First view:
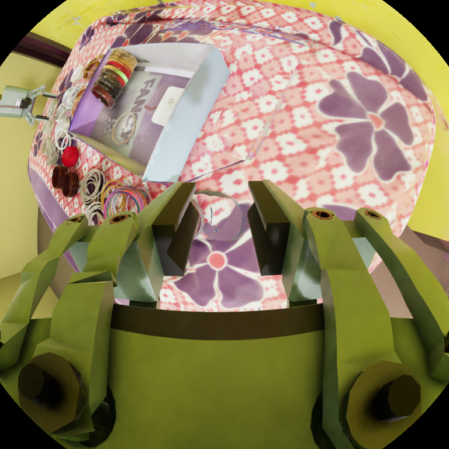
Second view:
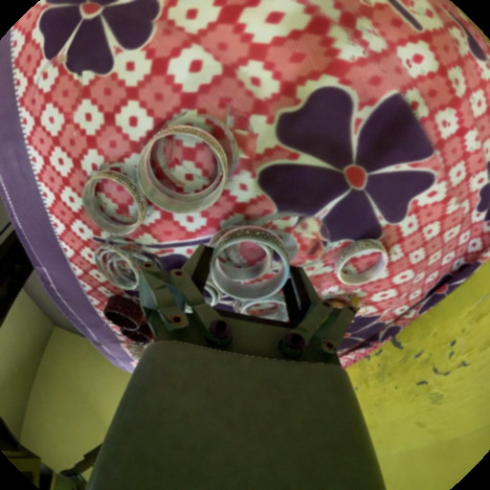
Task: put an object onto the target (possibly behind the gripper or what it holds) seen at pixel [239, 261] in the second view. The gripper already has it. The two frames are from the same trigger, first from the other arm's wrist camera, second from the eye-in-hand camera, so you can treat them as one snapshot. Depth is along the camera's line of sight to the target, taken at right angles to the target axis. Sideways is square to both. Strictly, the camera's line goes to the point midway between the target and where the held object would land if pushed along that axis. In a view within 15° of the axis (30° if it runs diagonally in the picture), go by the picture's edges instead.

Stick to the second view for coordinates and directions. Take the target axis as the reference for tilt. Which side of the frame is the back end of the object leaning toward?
Left

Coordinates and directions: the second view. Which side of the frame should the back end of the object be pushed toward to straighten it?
Right

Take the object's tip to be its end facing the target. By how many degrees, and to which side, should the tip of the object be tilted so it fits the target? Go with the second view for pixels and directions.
2° to the left

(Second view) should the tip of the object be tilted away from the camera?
no

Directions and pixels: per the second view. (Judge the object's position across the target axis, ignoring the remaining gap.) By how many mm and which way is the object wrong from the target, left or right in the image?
9.6 mm right

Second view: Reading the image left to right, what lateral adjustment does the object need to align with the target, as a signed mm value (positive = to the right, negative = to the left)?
-9.6 mm

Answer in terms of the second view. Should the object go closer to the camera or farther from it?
Farther
